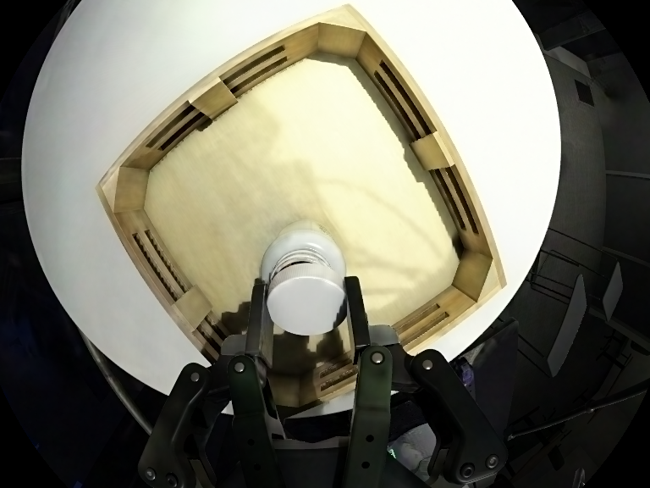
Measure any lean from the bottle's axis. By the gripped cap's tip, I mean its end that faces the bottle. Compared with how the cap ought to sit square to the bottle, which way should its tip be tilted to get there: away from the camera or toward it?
Away from the camera

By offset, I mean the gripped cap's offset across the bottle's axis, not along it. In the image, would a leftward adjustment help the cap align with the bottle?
Yes

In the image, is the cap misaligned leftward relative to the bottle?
No
